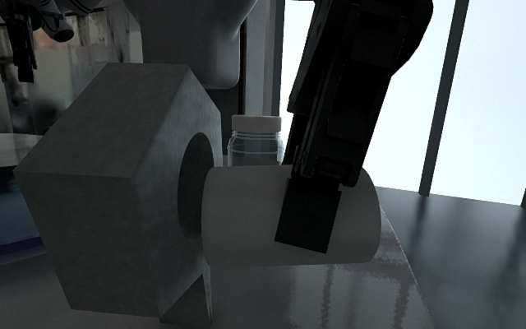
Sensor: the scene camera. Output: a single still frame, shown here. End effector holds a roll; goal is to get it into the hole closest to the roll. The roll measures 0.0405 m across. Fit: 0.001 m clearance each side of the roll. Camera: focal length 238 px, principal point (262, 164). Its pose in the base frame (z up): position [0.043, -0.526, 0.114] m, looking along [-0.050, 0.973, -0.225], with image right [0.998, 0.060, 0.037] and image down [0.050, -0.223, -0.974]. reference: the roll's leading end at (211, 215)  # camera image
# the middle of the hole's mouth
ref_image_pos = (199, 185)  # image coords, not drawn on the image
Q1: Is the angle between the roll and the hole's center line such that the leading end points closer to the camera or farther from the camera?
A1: Closer

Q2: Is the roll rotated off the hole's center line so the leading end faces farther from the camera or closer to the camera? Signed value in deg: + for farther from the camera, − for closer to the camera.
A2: -4

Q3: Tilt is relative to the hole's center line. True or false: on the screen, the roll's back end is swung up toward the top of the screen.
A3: True

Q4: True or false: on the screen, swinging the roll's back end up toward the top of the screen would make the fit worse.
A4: True

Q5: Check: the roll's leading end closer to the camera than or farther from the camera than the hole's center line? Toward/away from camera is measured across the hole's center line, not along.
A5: Farther

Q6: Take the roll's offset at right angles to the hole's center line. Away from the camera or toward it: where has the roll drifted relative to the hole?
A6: Away from it

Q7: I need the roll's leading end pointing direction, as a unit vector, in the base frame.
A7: [-0.99, -0.08, -0.06]

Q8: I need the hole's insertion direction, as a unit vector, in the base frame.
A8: [-1.00, 0.01, 0.00]

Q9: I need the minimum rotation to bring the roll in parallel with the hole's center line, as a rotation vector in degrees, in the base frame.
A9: [0, 3, -6]
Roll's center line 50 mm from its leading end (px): (330, 211)
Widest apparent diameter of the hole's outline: 109 px
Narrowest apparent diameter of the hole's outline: 36 px
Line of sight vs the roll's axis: 79°
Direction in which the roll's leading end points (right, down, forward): [-1.00, 0.03, -0.02]
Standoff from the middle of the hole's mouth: 4.4 mm
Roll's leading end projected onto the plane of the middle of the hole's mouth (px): (201, 214)
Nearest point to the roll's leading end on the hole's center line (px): (210, 186)
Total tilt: 7°
